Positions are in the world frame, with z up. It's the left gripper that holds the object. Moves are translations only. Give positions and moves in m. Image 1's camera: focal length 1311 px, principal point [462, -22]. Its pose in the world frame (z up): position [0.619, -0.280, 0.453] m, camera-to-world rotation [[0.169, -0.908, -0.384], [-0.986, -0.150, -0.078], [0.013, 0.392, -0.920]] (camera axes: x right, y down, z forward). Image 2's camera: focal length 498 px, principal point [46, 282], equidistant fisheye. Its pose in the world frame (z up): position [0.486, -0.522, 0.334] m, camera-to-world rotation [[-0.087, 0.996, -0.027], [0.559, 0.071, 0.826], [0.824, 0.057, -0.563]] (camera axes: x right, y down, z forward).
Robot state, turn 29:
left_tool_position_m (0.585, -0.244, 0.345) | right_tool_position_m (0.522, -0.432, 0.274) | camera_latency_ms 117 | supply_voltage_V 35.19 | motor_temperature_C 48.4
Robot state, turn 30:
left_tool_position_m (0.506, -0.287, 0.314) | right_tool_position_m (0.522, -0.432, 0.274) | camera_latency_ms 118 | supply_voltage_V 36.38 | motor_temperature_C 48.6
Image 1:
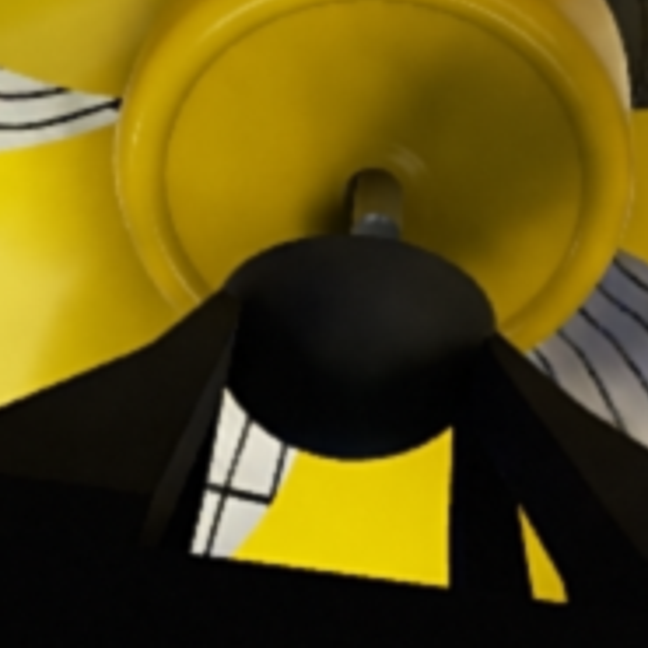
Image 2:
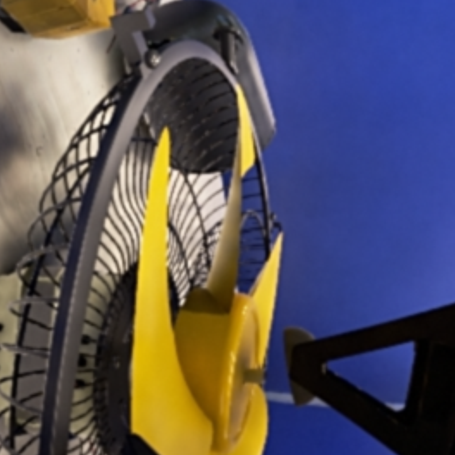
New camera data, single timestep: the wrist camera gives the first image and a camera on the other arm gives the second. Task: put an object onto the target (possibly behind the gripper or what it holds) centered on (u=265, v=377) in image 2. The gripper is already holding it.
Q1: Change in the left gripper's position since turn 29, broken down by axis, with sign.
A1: (-0.079, -0.043, -0.031)
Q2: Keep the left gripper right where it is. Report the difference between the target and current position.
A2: (0.000, 0.000, 0.000)
